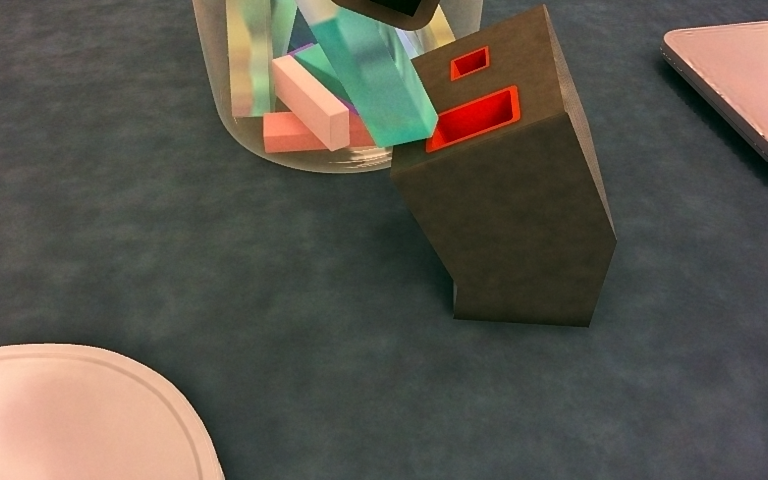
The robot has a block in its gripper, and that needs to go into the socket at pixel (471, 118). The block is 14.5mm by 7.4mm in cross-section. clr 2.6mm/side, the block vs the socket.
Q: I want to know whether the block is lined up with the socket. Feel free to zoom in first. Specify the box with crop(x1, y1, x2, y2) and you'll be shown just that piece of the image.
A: crop(230, 0, 570, 340)
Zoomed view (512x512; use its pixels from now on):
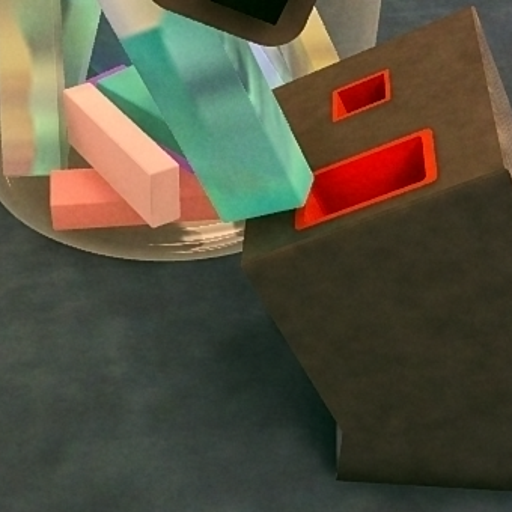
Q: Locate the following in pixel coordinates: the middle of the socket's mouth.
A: x=363, y=178
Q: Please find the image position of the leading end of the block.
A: x=269, y=201
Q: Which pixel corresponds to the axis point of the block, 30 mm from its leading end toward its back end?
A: x=181, y=35
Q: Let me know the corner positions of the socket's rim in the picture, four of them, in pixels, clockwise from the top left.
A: x=306, y=178, x=421, y=134, x=426, y=179, x=304, y=223
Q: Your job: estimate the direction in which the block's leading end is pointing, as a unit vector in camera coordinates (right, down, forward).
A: [0.43, 0.69, 0.58]
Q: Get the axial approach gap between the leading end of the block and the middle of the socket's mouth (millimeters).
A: 2.9 mm
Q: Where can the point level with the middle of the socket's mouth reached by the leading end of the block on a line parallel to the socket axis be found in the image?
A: x=277, y=216
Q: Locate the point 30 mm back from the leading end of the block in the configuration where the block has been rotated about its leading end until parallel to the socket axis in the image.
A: x=176, y=39
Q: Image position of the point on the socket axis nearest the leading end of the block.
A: x=356, y=164
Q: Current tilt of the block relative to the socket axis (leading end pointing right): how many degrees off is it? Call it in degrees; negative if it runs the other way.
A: -1
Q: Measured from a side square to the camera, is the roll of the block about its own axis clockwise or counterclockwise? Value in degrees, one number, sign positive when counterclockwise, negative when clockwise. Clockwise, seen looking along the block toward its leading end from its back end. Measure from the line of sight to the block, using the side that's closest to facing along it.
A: -30
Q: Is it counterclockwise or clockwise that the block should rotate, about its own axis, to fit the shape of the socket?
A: Counterclockwise
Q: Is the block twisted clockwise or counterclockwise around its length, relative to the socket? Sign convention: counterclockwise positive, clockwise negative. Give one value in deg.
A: -12
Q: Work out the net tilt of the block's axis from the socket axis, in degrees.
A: 2°
